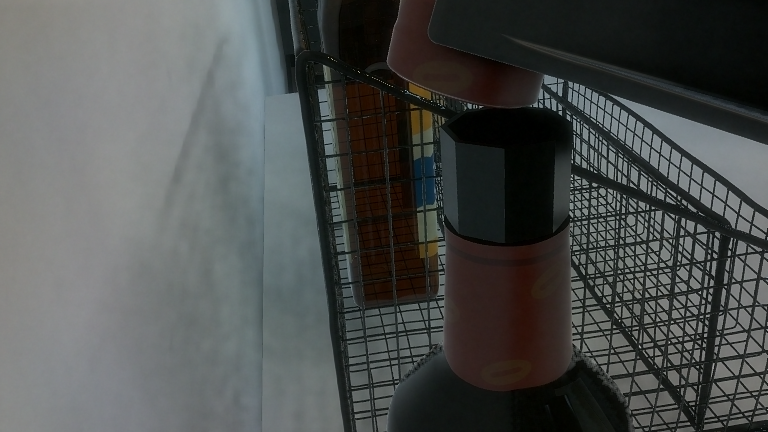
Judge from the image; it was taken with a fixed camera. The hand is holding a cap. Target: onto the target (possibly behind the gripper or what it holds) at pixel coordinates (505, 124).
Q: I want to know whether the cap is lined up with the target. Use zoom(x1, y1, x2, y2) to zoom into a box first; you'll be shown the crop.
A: zoom(350, 0, 670, 320)
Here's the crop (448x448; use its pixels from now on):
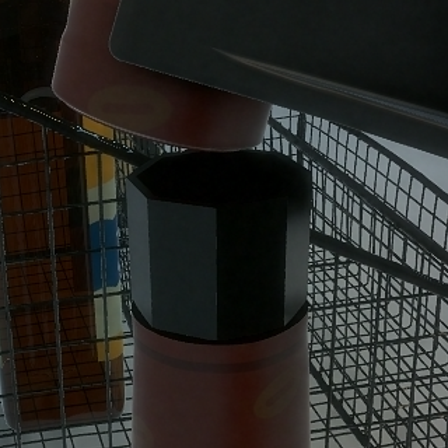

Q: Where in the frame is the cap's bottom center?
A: [153, 120]

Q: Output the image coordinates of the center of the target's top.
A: [217, 174]

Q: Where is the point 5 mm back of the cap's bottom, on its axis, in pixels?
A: [162, 87]

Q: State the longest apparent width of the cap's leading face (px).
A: 214 px

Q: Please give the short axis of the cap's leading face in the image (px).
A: 48 px

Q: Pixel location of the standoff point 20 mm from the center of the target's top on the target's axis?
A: [216, 37]

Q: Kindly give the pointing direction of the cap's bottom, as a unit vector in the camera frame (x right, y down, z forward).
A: [-0.23, 0.88, 0.41]

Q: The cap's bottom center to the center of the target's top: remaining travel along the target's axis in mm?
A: 8.0 mm

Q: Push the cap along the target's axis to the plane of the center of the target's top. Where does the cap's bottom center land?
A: [155, 172]

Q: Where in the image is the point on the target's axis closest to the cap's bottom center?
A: [217, 121]

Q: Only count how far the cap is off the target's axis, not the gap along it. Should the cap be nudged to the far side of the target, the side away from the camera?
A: No

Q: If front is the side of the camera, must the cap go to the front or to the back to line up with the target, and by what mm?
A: To the front, 2.2 mm.

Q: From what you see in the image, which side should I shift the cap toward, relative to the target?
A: The right

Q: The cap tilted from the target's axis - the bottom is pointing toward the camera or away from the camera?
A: Toward

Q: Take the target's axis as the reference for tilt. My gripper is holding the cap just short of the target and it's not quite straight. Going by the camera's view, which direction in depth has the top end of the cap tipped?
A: Away from the camera
